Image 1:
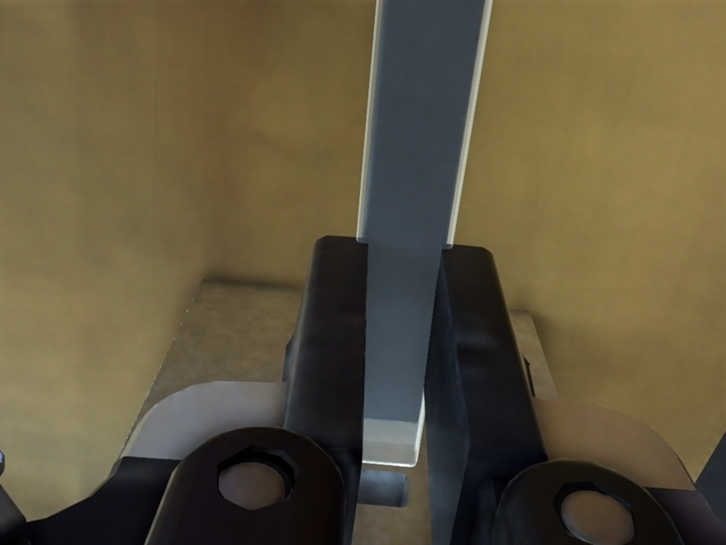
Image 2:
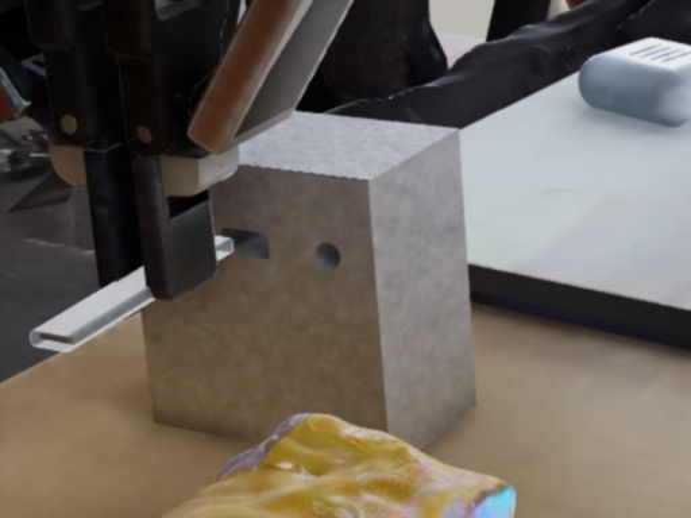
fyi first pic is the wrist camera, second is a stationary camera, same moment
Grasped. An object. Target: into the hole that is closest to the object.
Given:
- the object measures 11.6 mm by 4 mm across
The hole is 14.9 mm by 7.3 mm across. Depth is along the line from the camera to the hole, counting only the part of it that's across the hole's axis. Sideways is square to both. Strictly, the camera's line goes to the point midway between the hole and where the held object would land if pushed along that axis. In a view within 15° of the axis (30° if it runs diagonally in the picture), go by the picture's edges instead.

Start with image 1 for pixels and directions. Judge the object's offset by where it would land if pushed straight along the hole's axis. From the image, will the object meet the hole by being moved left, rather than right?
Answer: Yes
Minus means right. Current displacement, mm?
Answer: -1.6 mm
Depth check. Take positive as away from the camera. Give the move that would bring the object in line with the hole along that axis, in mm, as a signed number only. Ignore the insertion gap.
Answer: +4.0
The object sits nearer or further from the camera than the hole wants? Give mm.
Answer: Nearer, 4.0 mm.
